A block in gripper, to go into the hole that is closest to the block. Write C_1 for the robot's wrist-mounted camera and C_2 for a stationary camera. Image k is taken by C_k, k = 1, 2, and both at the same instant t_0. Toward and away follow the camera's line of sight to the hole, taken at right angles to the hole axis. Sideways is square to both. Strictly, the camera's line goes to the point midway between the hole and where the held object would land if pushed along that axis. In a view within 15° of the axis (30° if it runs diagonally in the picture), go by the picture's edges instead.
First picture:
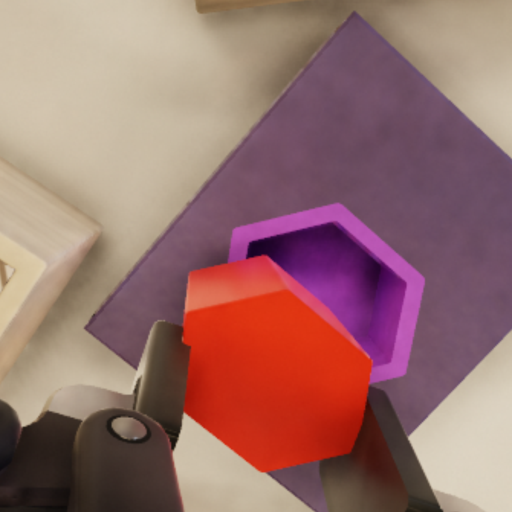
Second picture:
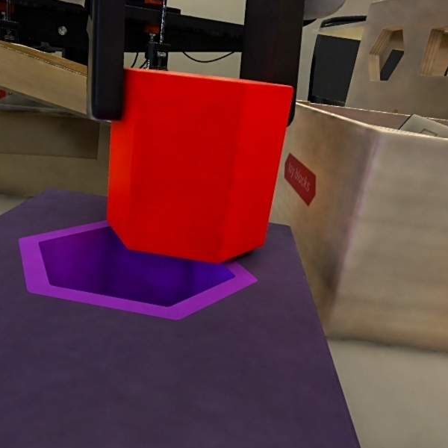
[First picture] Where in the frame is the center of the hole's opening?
[321, 303]
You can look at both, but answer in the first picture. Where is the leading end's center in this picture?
[255, 325]
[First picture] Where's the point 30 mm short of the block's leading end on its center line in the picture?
[268, 366]
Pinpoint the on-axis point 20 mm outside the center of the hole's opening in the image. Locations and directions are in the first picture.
[337, 325]
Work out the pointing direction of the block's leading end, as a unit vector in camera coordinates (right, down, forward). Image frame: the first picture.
[-0.04, -0.17, 0.98]
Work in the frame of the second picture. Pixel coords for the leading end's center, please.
[183, 234]
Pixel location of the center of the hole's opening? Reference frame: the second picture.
[134, 258]
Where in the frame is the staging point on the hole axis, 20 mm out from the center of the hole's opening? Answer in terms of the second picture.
[142, 176]
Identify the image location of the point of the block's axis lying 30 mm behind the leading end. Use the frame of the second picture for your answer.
[197, 118]
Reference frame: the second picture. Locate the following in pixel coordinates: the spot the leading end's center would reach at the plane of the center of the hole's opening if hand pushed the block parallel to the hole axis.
[182, 242]
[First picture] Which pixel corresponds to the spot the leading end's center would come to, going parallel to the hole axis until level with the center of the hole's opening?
[254, 323]
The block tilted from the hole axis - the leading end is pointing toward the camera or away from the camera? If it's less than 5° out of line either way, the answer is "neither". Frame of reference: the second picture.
neither
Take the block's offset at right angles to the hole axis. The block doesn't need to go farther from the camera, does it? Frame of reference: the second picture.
No, it doesn't.
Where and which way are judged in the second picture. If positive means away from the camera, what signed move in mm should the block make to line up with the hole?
-13.0 mm
